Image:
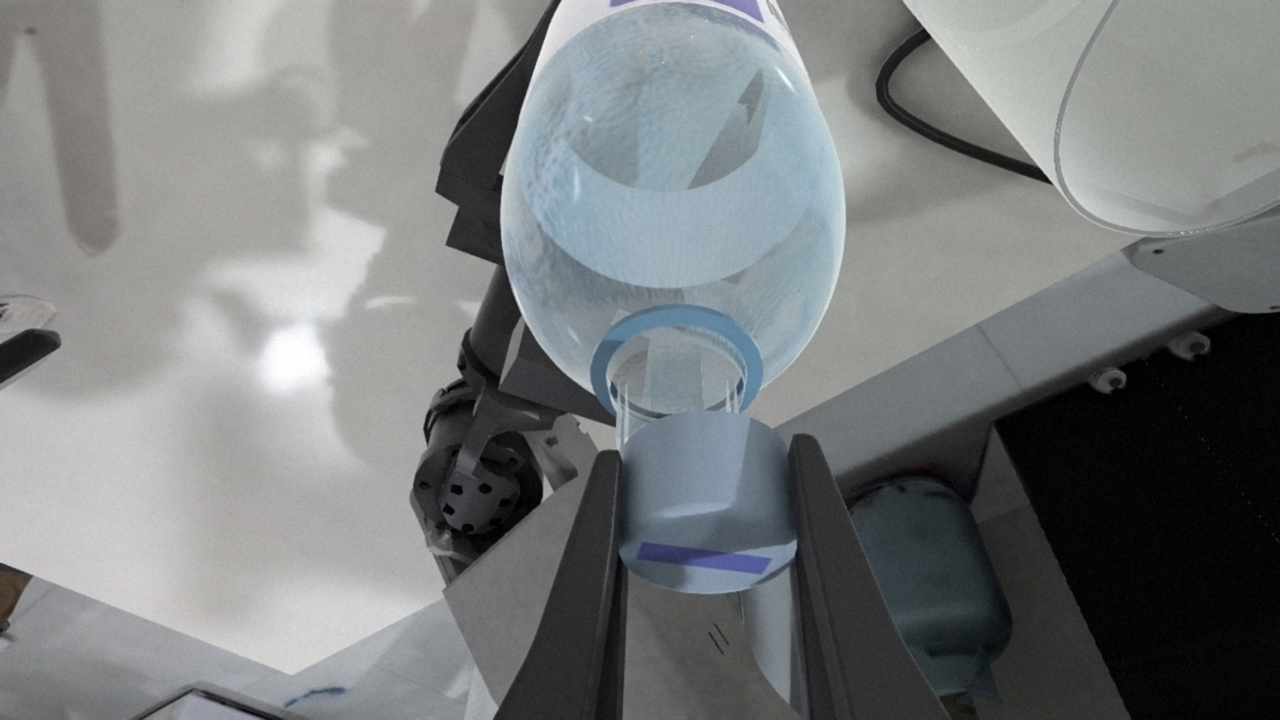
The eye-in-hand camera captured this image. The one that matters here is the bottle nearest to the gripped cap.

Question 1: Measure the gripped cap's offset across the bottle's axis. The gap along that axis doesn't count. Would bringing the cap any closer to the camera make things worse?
No
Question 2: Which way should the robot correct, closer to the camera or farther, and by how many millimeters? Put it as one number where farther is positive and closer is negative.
-0.7 mm
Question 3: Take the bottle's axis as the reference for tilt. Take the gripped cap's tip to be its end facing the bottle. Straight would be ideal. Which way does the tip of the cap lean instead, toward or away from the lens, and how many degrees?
Toward the lens, 4.7°
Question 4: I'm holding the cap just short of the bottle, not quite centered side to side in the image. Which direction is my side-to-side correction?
Leftward.
